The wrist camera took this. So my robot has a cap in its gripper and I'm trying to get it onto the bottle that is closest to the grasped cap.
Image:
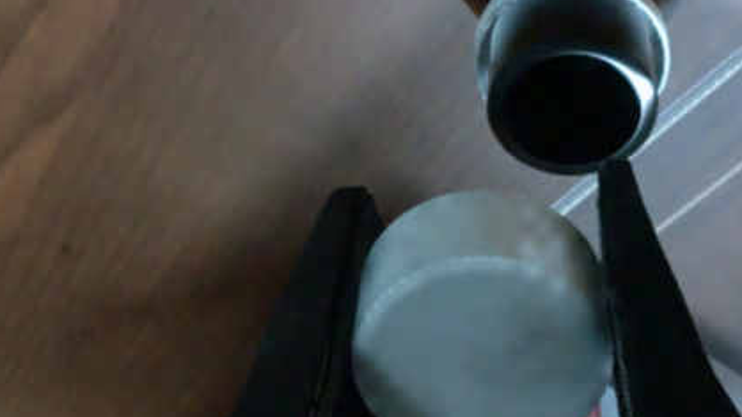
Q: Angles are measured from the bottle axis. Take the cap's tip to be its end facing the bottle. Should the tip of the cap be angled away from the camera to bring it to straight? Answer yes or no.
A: no
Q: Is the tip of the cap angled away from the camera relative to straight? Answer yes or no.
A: yes
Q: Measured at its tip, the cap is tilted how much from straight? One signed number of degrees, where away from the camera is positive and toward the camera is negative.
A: +10.3°
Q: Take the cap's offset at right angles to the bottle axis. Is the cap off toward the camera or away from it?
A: away
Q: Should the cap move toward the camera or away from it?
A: toward
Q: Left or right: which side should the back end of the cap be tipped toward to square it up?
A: Left
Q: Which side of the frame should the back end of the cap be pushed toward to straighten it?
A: Left
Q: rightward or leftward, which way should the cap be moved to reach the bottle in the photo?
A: rightward
